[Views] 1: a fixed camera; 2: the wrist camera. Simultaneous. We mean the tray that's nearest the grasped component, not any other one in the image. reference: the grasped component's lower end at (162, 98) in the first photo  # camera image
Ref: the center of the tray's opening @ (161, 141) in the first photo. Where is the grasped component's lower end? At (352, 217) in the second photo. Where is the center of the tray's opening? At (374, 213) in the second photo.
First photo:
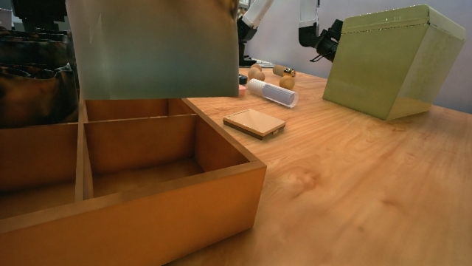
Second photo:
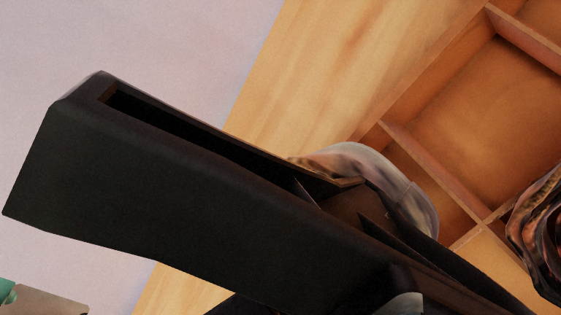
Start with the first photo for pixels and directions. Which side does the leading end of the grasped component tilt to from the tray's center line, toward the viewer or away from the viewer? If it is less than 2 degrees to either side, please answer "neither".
Toward

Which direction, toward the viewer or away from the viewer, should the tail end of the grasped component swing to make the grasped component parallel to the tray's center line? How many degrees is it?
Toward, 16 degrees

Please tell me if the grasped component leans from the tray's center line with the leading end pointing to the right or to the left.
Right
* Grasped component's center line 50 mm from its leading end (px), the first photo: (156, 3)
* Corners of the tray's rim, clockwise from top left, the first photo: (82, 122), (197, 114), (251, 162), (82, 202)
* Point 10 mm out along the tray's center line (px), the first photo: (161, 126)
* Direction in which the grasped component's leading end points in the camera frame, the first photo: [0.01, 0.98, 0.18]
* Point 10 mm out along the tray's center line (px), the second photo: (367, 214)
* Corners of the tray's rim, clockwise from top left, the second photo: (376, 121), (478, 224), (371, 307), (298, 206)
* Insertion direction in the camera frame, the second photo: [0.62, 0.05, 0.78]
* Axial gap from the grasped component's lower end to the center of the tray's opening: 28.0 mm
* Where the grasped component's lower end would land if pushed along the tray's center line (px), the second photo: (373, 213)
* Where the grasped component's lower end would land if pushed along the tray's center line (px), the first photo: (162, 141)
